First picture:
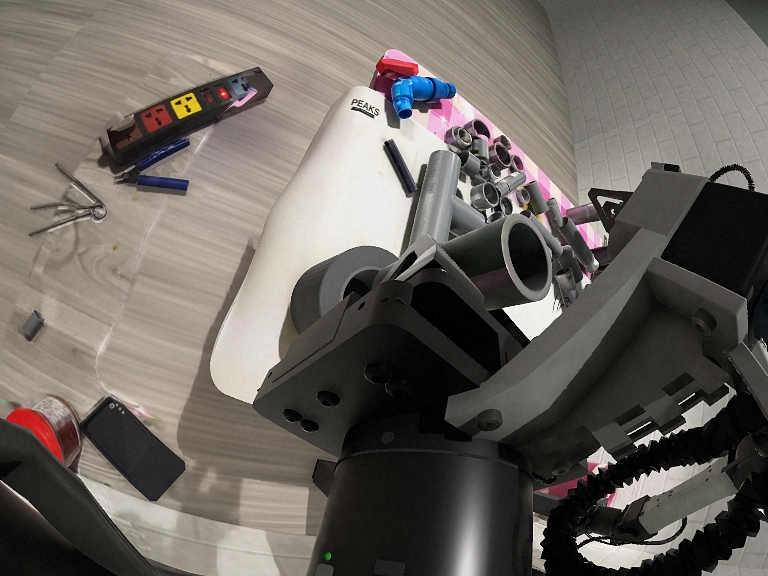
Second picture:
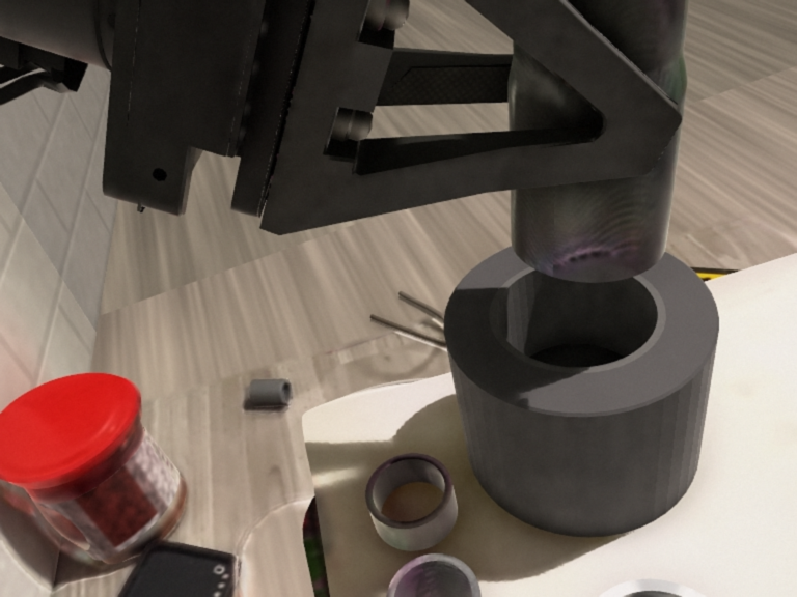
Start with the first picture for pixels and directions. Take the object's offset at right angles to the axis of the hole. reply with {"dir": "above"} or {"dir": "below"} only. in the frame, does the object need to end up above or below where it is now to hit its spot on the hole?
{"dir": "below"}
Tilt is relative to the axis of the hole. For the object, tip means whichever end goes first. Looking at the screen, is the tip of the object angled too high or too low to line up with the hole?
Too low
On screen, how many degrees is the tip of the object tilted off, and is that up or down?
5°, down
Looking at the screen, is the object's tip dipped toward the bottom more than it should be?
Yes
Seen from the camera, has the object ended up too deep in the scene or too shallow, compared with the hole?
Too deep
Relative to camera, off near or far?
Far
